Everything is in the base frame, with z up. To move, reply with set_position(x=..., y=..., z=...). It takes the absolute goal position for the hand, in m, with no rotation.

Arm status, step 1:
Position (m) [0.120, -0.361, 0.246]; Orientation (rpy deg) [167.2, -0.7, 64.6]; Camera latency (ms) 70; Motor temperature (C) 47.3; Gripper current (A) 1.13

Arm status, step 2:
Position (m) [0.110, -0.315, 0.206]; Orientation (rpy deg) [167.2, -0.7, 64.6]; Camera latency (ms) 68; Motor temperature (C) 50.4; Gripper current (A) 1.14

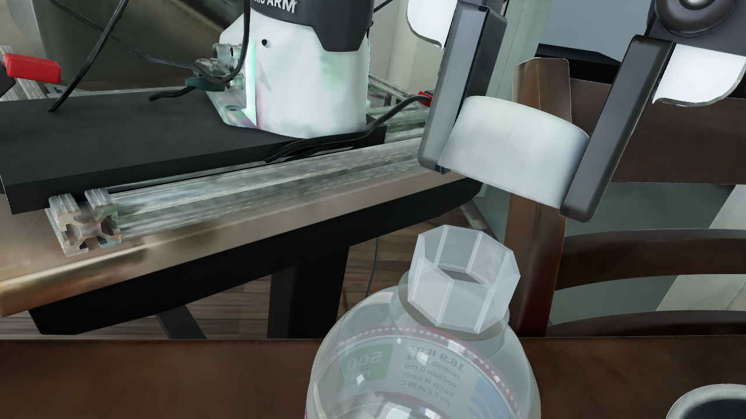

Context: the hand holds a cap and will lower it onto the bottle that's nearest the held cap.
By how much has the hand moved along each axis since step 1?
[-0.010, 0.046, -0.040]
